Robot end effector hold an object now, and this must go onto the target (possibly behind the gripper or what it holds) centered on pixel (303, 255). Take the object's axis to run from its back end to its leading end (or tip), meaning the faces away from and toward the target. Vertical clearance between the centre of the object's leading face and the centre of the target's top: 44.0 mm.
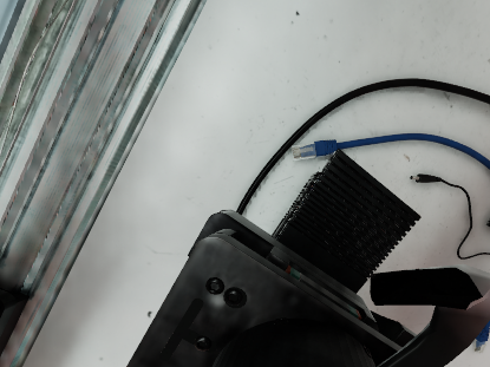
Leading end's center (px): [311, 263]
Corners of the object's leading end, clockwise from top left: [331, 155], [404, 213], [295, 346], [228, 307]
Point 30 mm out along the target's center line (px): [309, 263]
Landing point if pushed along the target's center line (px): [301, 251]
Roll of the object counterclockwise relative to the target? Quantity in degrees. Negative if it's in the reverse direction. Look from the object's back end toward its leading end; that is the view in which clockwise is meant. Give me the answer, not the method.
0
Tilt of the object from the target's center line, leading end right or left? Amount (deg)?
Right, 10°
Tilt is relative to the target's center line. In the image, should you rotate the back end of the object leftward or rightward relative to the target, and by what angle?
Rightward, 10°
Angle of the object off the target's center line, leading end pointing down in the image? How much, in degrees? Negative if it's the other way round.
-2
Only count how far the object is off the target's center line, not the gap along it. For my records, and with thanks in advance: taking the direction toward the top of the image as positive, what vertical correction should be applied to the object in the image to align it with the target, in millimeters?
-3.8 mm
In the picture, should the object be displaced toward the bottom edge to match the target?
Yes
